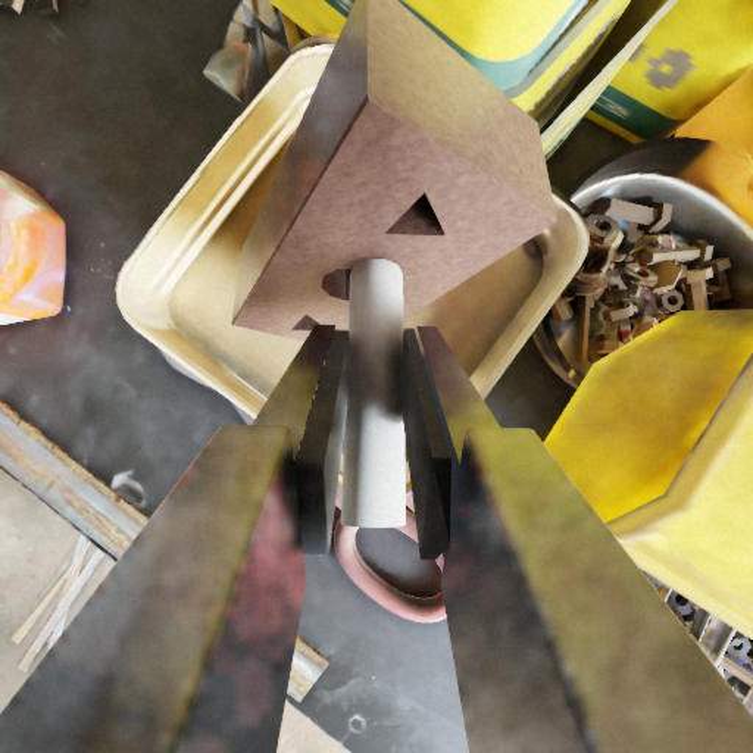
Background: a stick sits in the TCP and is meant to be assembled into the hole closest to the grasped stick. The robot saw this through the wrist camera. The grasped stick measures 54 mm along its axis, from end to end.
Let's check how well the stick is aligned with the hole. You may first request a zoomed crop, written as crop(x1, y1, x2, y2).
crop(220, 180, 520, 480)
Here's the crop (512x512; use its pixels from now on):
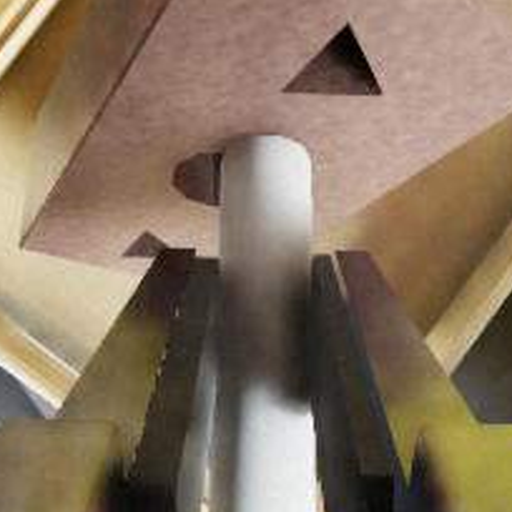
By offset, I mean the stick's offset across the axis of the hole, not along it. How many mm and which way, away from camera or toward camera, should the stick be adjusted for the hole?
6.2 mm away from the camera.
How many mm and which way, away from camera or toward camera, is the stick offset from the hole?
6.2 mm toward the camera.
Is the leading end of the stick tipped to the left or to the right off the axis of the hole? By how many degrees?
right, 1 deg
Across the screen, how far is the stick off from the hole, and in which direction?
6.1 mm to the right
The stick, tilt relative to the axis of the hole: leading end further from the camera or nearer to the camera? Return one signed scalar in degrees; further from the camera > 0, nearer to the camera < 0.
-1
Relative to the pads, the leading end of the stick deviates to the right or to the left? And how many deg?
0 deg
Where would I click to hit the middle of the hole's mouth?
(222, 181)
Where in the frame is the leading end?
(265, 161)
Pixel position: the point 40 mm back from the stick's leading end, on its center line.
(261, 457)
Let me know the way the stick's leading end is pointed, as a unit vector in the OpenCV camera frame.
[0.01, -0.96, 0.29]
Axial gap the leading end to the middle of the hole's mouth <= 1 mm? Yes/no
yes
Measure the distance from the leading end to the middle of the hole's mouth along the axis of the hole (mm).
0.7 mm
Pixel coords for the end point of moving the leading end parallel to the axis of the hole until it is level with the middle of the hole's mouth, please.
(265, 157)
